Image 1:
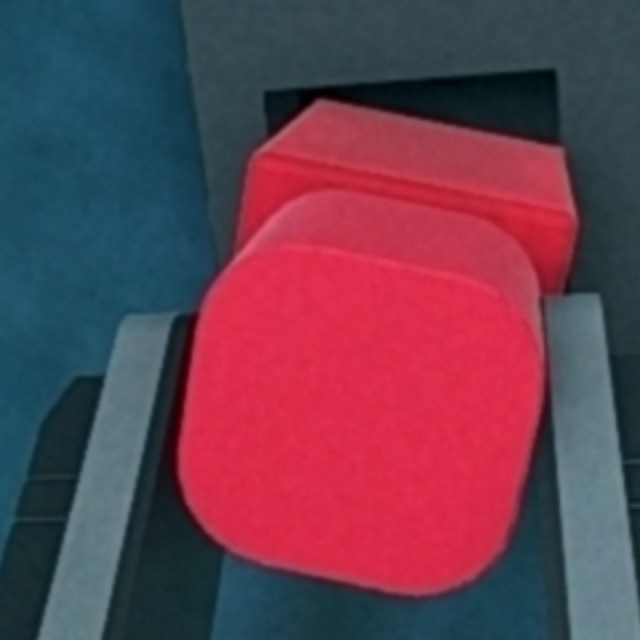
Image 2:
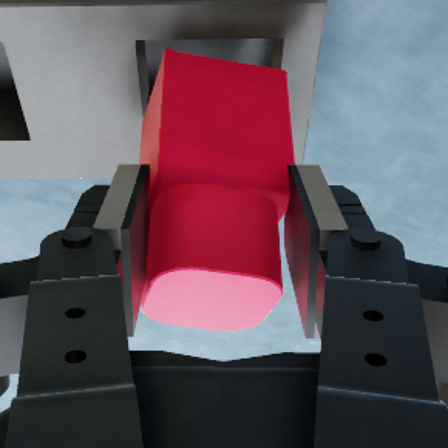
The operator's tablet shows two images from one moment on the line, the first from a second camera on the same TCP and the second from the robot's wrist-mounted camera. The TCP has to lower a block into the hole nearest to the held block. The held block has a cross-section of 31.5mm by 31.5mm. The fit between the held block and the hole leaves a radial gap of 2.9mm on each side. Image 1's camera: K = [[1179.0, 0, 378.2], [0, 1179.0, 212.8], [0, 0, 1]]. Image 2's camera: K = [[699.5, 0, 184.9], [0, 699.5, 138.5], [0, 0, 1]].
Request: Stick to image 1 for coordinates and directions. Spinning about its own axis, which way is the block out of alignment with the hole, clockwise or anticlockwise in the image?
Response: It's out clockwise.
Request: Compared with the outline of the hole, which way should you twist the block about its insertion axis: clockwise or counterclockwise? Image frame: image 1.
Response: Twist it counterclockwise.
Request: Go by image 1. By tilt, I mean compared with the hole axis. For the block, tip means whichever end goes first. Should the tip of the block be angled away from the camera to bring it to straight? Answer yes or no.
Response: no
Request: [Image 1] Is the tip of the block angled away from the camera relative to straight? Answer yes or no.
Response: yes
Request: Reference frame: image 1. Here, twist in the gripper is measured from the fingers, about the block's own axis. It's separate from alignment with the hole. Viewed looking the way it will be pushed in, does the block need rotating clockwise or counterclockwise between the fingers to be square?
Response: counterclockwise
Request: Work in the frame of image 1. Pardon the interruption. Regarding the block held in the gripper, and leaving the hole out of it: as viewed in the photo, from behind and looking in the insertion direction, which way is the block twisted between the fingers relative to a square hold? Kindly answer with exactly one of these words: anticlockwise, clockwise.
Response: clockwise
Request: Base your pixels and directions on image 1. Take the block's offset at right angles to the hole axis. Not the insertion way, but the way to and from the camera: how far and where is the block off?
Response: 1.6 mm too far from the camera
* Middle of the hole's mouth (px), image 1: (420, 221)
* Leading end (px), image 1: (415, 242)
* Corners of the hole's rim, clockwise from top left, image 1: (261, 90), (557, 67), (573, 348), (296, 360)
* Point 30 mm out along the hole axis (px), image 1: (396, 306)
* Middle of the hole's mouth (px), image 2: (209, 93)
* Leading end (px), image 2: (211, 99)
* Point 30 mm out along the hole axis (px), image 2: (210, 179)
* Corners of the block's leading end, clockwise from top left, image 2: (165, 46), (288, 70), (249, 144), (141, 125)
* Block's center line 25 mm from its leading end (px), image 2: (210, 176)
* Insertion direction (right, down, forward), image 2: [0.02, -0.74, 0.67]
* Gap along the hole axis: 0.0040 m
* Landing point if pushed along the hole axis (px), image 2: (210, 88)
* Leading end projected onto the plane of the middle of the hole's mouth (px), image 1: (418, 233)
